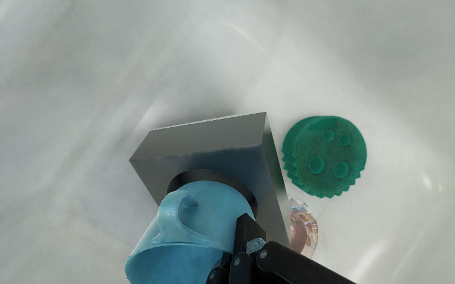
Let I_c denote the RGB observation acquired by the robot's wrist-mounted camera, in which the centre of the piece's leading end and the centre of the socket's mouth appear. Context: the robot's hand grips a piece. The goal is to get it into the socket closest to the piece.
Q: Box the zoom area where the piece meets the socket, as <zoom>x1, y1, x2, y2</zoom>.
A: <zoom>70, 54, 300, 284</zoom>
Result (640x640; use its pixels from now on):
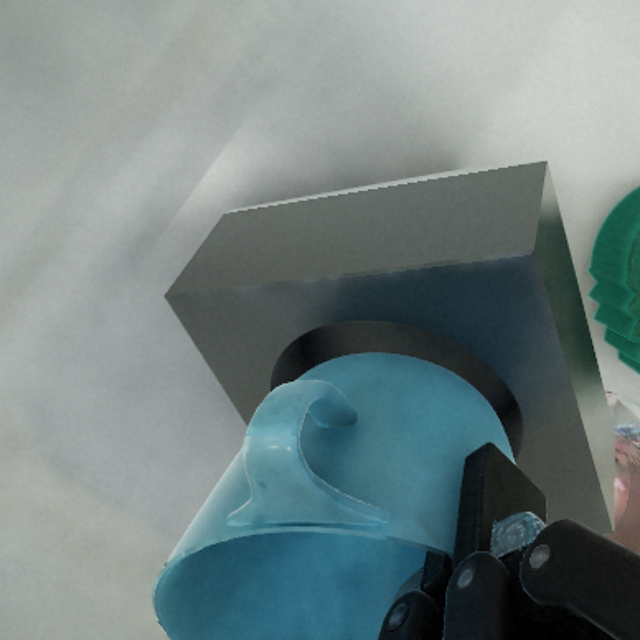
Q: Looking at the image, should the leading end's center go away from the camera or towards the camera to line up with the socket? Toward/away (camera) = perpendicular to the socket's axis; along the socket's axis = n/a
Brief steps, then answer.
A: Leading end at [393, 422], socket at [394, 416]
Gap along the axis ≈ 6.2 mm
Pushed straight in, it lands at [398, 407]
Its miss has a component of 9.8 px towards the camera
Scale that way ≈ 2.04 px/mm
Offset = 9.8 / 2.04 = 4.8 mm
=> Away
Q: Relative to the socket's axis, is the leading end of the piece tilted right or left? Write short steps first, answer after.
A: Leading end at [393, 422]
50 mm back along its center line: [364, 580]
If it were straight, that would be at [347, 575]
The difference has a component of 17.5 px right
At about 3.93 px/mm, that's 17.5 / 3.93 = 4.5 mm
Its rear end leans asin(4.5 / 50) = 5° that way, so its leading end points left
=> Left
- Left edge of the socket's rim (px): [270, 379]
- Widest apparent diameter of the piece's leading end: 212 px
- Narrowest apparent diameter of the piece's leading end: 132 px
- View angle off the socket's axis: 52 degrees
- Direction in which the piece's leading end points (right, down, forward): [0.10, -0.62, 0.78]
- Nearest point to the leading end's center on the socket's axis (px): [390, 432]
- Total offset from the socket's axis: 4.8 mm
